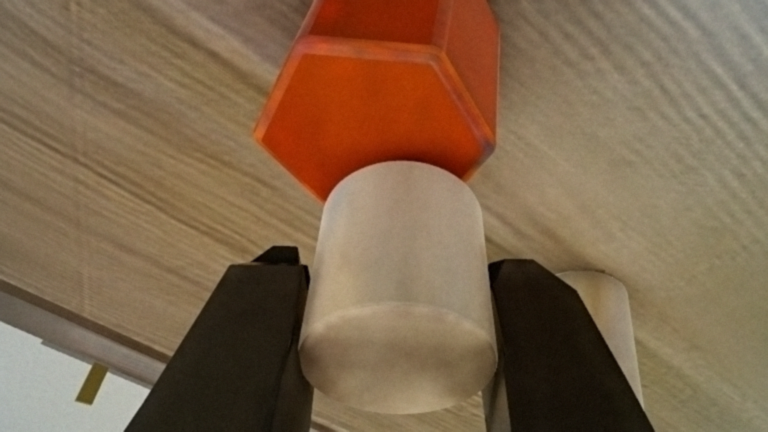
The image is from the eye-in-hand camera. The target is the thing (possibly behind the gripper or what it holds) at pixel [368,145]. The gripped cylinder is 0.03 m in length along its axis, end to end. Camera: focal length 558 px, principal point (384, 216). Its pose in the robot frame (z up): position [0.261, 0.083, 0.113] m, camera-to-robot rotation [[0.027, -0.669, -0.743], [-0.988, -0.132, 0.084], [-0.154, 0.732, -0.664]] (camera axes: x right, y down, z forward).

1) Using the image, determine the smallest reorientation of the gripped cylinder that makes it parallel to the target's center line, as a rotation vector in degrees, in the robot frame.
[-7, -5, 0]
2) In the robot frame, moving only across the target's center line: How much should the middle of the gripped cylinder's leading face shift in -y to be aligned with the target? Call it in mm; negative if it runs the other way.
-7.1
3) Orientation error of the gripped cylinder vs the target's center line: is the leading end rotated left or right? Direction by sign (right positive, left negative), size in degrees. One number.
-6
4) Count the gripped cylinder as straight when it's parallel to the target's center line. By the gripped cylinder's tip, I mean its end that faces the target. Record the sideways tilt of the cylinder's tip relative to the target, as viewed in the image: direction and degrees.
Left, 6°
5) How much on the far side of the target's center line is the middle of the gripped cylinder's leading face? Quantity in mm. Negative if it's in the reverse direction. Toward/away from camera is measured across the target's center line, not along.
+12.4
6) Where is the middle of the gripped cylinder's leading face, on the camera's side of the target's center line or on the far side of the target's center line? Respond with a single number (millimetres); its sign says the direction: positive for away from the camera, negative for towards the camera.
+12.4
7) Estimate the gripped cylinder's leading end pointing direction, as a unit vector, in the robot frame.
[-0.08, 0.12, -0.99]
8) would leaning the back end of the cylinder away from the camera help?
yes
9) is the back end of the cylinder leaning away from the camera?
no
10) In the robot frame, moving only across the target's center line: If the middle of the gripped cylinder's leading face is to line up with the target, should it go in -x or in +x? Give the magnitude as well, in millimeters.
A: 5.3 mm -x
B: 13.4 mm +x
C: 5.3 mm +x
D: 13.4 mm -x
B
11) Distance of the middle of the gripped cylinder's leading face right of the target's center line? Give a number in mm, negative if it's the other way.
+8.7
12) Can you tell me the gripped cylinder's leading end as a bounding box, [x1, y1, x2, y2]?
[323, 159, 481, 273]
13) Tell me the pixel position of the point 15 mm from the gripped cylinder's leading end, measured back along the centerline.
(400, 285)
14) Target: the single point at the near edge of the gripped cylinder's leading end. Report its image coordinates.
(417, 160)
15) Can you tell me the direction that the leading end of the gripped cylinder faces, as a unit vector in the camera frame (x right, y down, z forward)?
[0.04, -0.69, 0.73]
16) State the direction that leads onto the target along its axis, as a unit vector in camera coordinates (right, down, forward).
[0.15, -0.73, 0.66]
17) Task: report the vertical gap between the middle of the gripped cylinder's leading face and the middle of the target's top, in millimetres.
4.6
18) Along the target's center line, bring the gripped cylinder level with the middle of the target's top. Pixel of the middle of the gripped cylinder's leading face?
(405, 203)
